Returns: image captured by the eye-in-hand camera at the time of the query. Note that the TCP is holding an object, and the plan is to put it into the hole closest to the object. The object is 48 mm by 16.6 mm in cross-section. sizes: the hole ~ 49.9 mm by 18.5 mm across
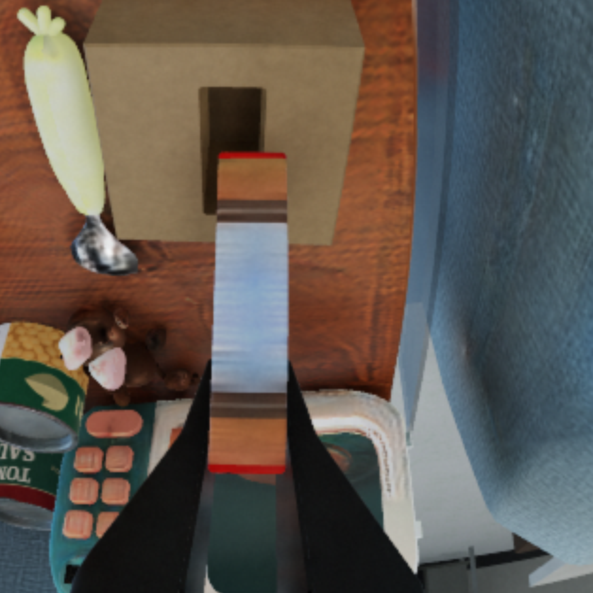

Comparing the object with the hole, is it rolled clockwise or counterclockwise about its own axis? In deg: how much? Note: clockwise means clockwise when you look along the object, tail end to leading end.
Counterclockwise, 1°
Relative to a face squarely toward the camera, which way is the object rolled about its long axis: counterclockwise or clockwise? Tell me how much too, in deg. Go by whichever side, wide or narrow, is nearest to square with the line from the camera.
0°
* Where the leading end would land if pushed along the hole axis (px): (252, 156)
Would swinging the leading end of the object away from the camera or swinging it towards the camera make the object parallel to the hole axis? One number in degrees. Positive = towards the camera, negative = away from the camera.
-25
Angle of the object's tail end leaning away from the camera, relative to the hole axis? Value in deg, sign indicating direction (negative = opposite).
25
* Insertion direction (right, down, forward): [0.06, -0.68, 0.73]
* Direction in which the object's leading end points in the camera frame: [0.04, -0.92, 0.38]
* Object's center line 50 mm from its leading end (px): (249, 368)
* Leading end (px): (252, 187)
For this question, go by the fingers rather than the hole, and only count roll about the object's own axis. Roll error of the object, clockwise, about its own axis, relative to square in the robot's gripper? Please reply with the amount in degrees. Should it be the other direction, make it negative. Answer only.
-1
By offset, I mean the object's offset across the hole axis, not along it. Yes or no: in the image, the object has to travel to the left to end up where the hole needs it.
Yes
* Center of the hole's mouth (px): (232, 157)
